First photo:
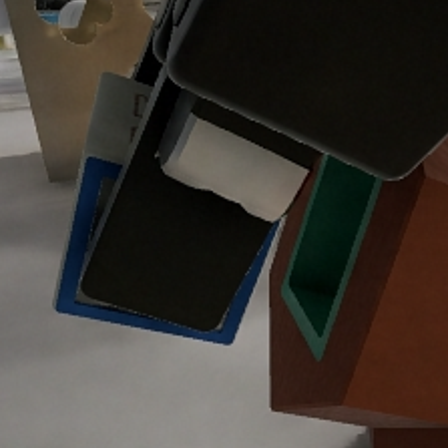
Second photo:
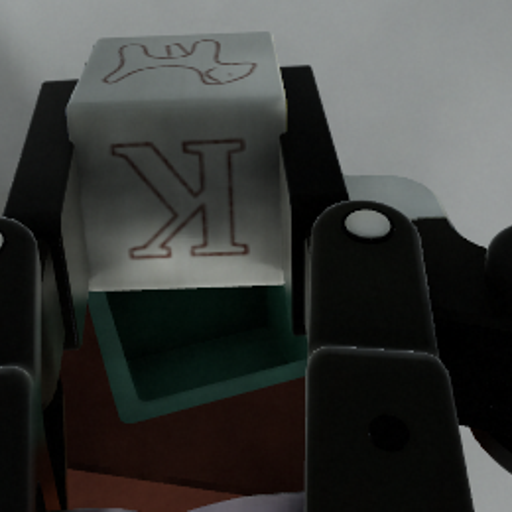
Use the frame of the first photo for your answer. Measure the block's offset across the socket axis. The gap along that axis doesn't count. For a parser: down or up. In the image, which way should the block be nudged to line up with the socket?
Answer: up

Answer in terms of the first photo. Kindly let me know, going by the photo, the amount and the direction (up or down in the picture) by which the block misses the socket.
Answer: Down, 3 mm

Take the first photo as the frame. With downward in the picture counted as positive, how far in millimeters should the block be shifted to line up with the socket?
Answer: -3 mm

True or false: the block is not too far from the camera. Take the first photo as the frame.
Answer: True
